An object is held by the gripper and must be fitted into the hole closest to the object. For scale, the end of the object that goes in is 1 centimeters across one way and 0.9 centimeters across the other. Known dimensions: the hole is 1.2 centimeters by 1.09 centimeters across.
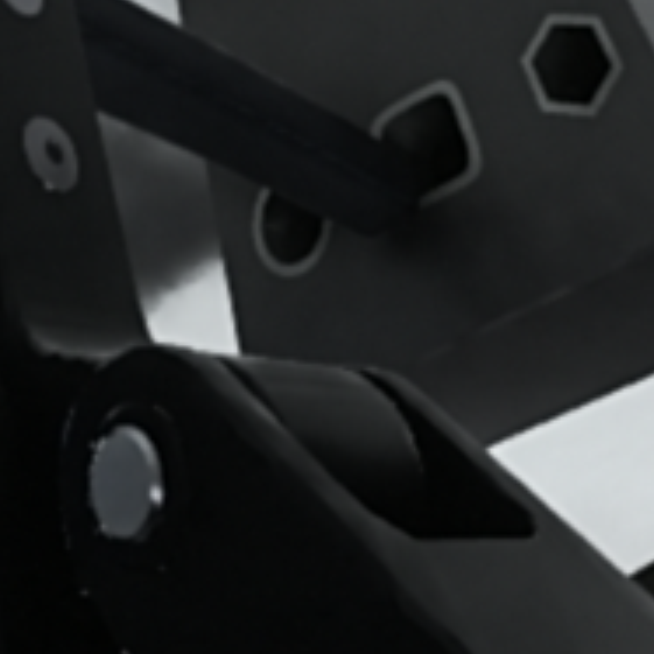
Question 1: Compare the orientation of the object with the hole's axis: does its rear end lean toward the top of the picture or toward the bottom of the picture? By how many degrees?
0°
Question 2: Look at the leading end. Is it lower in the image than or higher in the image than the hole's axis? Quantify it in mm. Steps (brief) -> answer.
Leading end at (386, 194), hole at (423, 145)
Gap along the axis ≈ 1.1 mm
Pushed straight in, it lands at (391, 197)
Its miss has a component of 61.3 px toward the bottom of the picture
Scale that way ≈ 8.31 px/mm
Offset = 61.3 / 8.31 = 7.4 mm
=> 7.4 mm lower
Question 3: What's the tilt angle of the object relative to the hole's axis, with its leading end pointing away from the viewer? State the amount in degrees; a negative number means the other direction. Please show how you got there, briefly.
Leading end at (386, 194)
30 mm back along its center line: (236, 124)
If it were straight, that would be at (232, 120)
The difference has a component of 4.3 px toward the viewer
At about 6.41 px/mm, that's 4.3 / 6.41 = 0.7 mm
Its rear end leans asin(0.7 / 30) = 1° that way, so its leading end points away from the viewer
=> 1
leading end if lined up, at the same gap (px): (418, 142)
